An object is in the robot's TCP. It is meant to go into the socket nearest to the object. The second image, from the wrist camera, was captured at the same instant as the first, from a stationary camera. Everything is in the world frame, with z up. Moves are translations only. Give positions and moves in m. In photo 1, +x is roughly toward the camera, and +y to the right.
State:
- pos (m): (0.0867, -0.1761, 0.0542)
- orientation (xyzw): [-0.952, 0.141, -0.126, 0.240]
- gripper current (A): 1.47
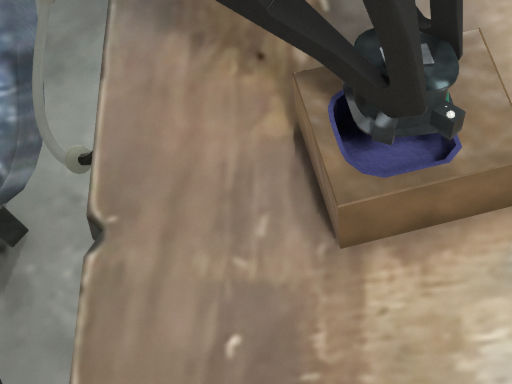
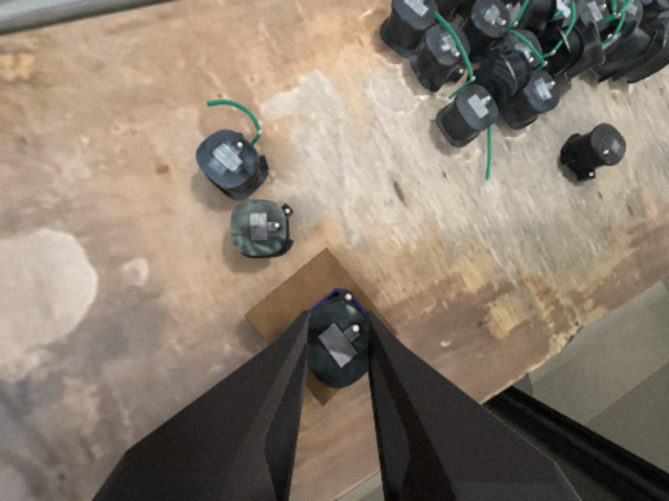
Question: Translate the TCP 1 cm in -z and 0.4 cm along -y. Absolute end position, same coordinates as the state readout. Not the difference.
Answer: (0.0867, -0.1801, 0.0442)
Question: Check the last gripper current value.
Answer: 1.47 A
